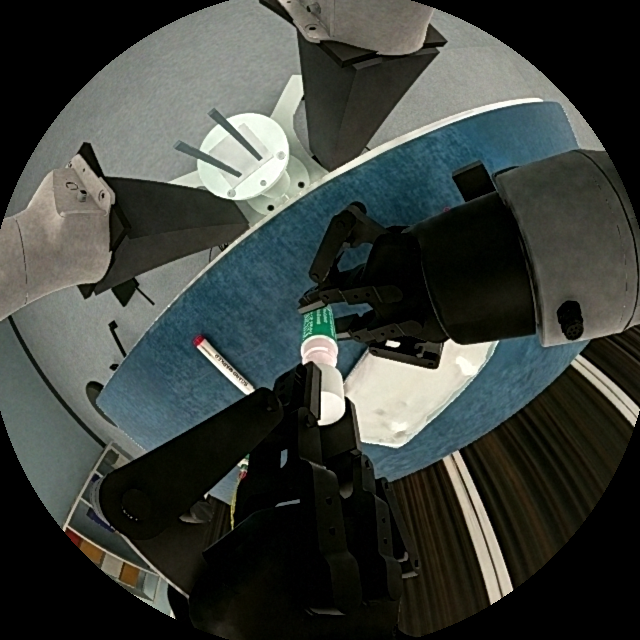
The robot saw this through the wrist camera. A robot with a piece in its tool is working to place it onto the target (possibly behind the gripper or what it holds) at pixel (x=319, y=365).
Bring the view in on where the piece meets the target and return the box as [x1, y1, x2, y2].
[270, 330, 370, 430]
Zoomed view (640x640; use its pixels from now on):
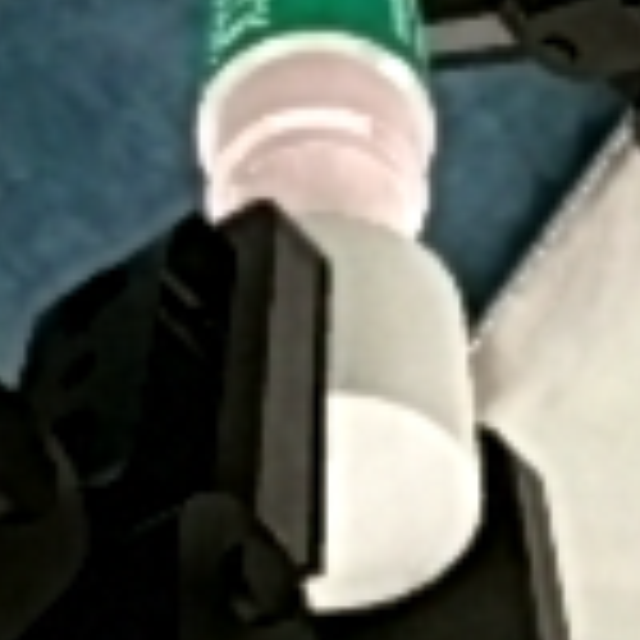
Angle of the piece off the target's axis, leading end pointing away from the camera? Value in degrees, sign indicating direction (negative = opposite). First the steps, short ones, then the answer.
Leading end at (320, 327)
10 mm back along its center line: (321, 398)
If it were straight, that would be at (322, 399)
The difference has a component of 1.5 px toward the camera
At about 8.33 px/mm, that's 1.5 / 8.33 = 0.2 mm
Its tail end leans asin(0.2 / 10) = 1° that way, so its leading end points away from the camera
Answer: 1
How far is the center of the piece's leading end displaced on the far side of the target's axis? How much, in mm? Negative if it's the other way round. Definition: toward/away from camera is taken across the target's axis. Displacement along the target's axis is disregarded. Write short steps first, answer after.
Leading end at (320, 327), target at (318, 226)
Gap along the axis ≈ 13.2 mm
Pushed straight on, it lands at (318, 243)
Its miss has a component of 16.7 px away from the camera
Scale that way ≈ 8.06 px/mm
Offset = 16.7 / 8.06 = 2.1 mm
Answer: 2.1
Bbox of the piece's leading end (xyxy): [178, 210, 462, 430]
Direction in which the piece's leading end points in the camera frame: [0.00, -0.40, 0.92]
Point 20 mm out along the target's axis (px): (320, 358)
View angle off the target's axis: 36°
